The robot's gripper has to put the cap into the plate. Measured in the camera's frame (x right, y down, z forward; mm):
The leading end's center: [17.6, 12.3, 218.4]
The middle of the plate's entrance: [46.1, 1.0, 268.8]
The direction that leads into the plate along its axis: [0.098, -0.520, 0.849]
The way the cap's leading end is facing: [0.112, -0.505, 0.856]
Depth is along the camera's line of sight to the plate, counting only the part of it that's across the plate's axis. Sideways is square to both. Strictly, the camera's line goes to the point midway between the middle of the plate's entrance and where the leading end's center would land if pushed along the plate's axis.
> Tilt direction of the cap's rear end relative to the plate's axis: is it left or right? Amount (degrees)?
0.7 deg left
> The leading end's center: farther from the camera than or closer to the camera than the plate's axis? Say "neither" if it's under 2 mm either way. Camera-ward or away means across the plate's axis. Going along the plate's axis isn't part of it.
closer
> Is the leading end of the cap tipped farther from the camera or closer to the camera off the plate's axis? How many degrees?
1.0 deg farther
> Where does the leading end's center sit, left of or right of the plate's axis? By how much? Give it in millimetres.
22 mm left
